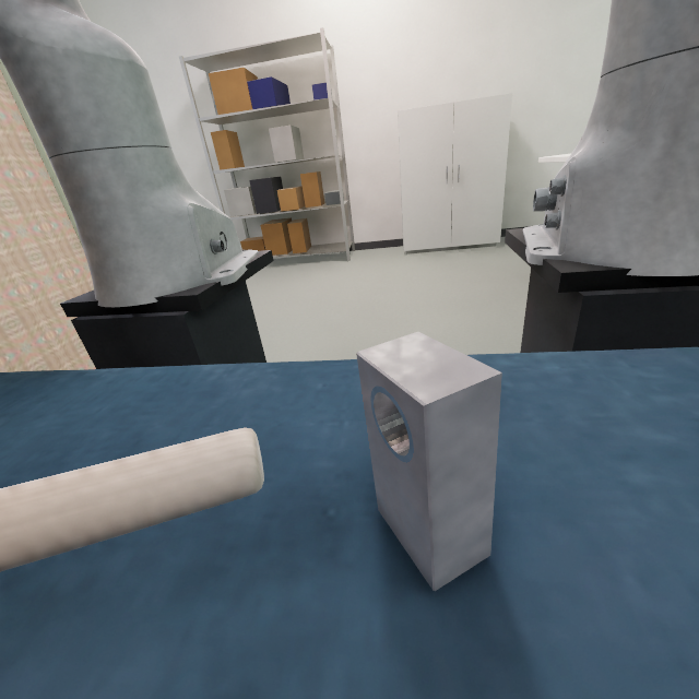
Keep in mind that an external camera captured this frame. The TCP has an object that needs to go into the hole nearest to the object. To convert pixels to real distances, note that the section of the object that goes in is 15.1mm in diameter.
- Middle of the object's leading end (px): [259, 456]
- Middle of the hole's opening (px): [390, 423]
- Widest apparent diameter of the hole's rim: 69 px
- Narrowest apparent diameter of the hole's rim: 24 px
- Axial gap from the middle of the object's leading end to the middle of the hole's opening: 32.3 mm
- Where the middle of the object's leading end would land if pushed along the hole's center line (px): [383, 407]

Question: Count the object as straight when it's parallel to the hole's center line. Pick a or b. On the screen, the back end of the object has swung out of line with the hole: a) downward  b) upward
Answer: b

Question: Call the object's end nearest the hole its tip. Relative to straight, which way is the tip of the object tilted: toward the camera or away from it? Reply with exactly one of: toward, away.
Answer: toward

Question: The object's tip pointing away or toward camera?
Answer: toward
